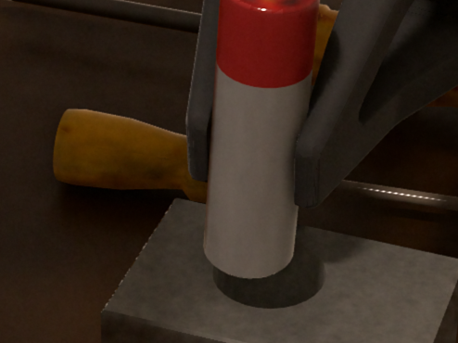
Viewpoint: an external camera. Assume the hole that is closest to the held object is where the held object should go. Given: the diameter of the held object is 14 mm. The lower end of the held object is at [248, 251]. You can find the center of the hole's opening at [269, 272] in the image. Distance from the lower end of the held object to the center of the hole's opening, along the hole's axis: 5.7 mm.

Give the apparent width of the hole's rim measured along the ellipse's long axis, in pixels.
114
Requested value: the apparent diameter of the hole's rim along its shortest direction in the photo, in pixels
70
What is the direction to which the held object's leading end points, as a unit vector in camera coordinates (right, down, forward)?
[-0.10, 0.80, 0.59]
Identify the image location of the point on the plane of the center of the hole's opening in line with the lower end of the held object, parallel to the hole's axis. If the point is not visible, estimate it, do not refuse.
[247, 279]
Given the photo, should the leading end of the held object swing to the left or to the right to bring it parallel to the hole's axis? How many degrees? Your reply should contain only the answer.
3° right
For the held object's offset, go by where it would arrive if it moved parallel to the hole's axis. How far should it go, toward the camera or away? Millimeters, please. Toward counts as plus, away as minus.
-2.0 mm
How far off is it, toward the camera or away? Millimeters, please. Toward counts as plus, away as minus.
+2.0 mm
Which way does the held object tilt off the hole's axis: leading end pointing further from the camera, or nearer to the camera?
further
